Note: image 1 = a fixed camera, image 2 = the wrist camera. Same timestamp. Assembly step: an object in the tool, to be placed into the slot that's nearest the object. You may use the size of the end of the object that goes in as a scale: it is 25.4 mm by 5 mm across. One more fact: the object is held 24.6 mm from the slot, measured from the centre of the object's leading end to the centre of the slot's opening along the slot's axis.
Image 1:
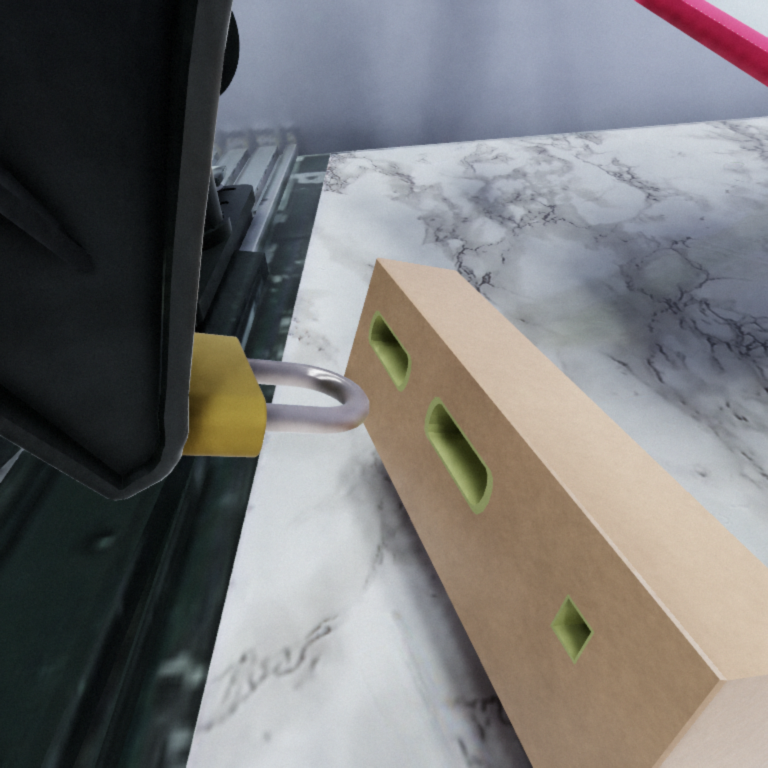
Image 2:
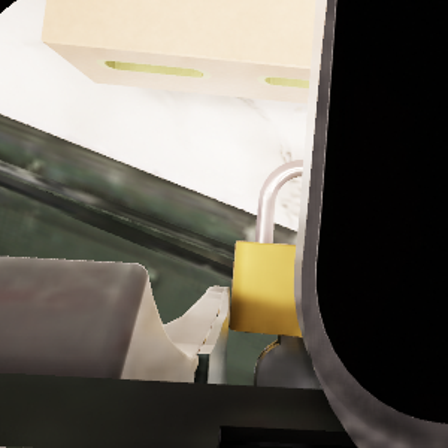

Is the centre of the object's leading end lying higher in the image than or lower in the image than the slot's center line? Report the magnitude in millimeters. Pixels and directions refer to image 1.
10 mm higher
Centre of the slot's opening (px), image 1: [455, 451]
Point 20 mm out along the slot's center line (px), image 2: [307, 149]
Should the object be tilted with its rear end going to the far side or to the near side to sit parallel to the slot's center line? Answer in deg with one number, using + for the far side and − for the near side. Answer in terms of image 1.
1
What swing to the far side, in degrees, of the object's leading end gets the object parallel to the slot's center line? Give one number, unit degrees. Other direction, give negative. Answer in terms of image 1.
-1
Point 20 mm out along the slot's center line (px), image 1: [373, 448]
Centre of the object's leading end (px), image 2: [305, 159]
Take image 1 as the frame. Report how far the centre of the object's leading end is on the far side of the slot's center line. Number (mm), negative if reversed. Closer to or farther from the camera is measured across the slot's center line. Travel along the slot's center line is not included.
-6
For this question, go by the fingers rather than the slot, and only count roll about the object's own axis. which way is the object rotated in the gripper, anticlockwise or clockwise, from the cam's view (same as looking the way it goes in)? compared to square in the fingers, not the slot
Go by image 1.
anticlockwise
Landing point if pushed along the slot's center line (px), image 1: [471, 407]
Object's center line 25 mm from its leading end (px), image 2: [299, 247]
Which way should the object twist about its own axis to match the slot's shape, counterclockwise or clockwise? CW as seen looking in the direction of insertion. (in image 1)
Clockwise
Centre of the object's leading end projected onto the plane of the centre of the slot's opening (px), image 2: [313, 74]
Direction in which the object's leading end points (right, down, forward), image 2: [0.07, -0.99, 0.11]
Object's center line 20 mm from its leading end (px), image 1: [268, 393]
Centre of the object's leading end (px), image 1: [366, 400]
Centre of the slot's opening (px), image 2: [313, 85]
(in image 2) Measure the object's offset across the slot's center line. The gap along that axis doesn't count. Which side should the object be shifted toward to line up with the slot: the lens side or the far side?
the far side
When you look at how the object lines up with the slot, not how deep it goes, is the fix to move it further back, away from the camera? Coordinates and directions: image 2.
Yes
